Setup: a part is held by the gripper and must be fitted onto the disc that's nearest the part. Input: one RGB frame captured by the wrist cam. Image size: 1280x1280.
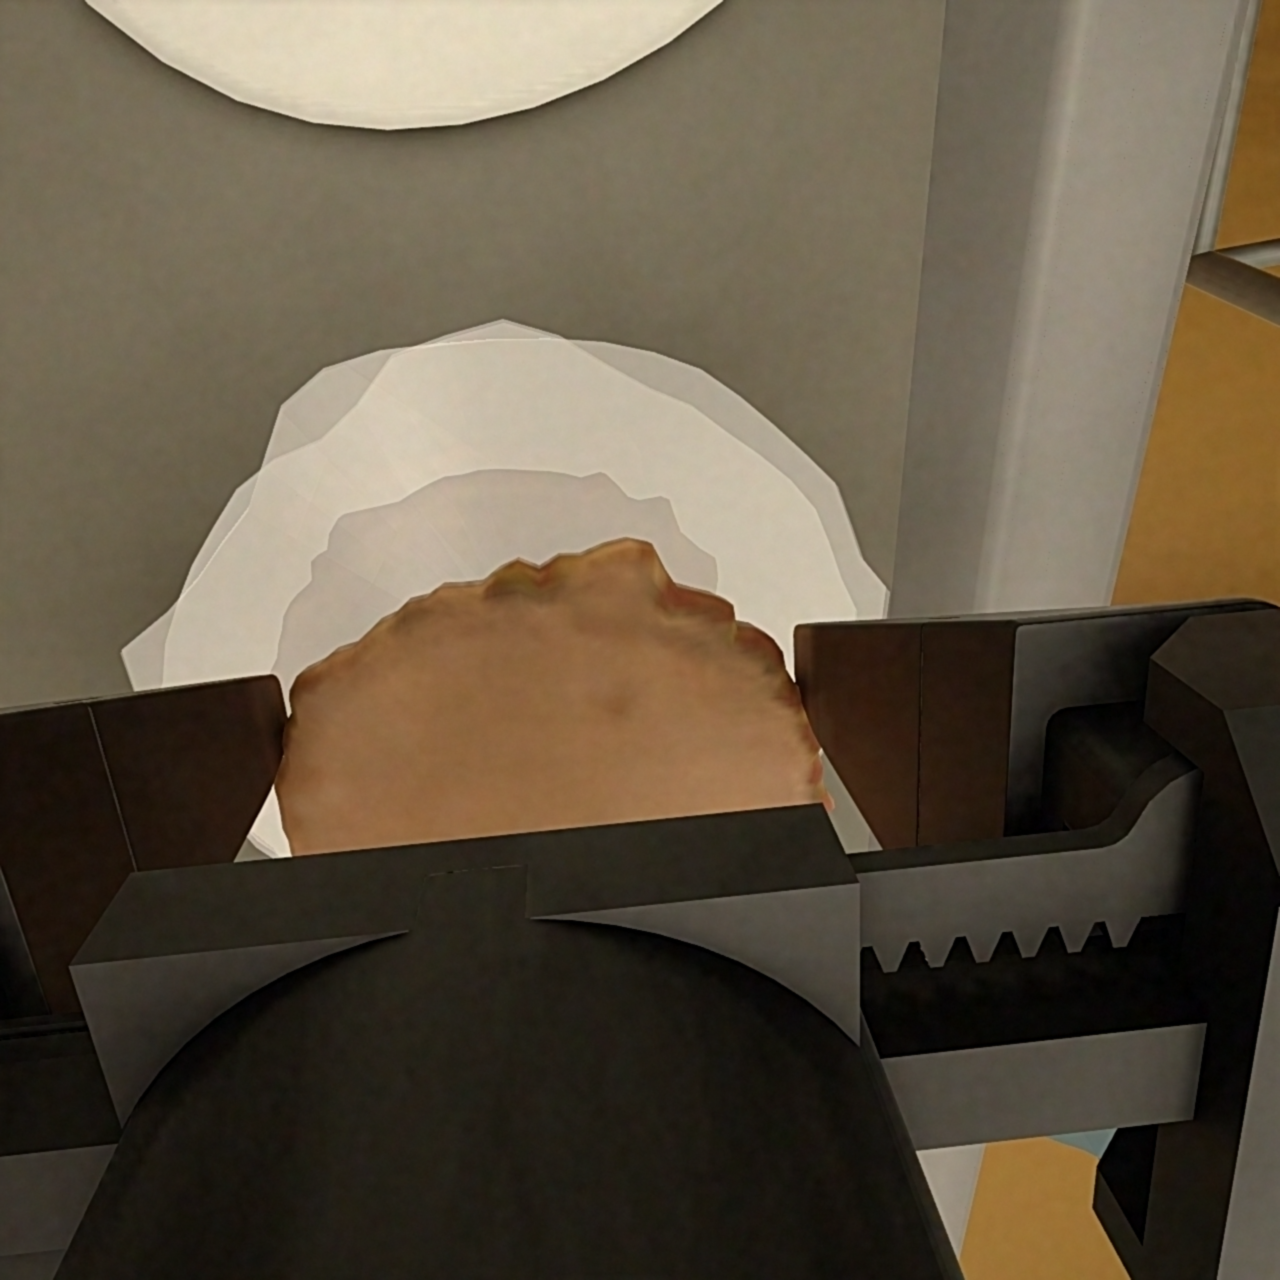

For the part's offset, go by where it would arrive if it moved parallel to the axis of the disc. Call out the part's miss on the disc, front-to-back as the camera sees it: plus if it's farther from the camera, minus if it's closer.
+5 mm

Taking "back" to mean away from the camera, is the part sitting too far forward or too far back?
too far back

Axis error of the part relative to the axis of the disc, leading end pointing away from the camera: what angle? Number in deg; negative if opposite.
1.3

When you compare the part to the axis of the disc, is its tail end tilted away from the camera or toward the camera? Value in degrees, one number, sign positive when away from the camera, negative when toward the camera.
-1.3

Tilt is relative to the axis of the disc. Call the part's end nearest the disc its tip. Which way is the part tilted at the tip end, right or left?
Right

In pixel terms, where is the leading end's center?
[550, 784]

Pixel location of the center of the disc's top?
[531, 684]

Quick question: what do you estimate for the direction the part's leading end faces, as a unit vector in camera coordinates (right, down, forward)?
[-0.08, -0.55, 0.83]

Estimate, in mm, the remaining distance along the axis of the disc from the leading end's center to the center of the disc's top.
22 mm

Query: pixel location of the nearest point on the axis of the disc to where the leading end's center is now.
[546, 760]

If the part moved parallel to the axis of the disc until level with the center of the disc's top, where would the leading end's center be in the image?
[535, 707]

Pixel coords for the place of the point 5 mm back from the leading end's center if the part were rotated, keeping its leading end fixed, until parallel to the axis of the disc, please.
[553, 804]
